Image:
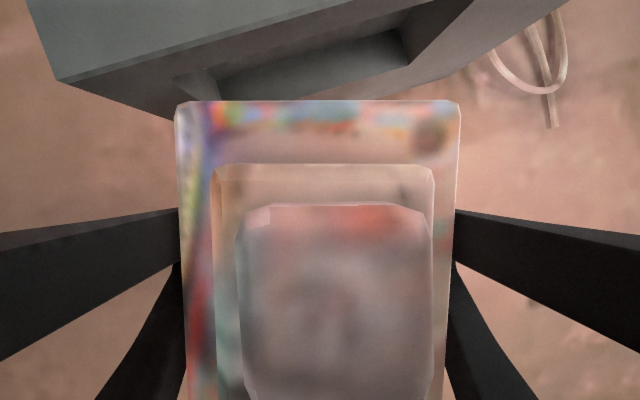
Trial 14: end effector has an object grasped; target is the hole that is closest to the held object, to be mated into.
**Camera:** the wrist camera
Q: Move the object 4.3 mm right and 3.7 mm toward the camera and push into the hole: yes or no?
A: No. Tilt the object's rear end 16 deg right, pivoting on its leading end. Then make that move, and guide it straight in.
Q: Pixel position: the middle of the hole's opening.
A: x=322, y=70
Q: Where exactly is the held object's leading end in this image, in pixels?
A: x=316, y=115
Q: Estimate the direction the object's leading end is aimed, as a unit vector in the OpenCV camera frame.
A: [-0.02, -0.99, -0.12]
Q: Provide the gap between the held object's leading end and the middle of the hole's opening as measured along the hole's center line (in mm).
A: 8.7 mm
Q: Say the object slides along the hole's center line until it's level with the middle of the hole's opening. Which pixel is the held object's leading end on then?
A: x=306, y=80
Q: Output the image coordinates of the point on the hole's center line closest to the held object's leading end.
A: x=333, y=107
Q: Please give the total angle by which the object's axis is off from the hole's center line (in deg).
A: 16 deg
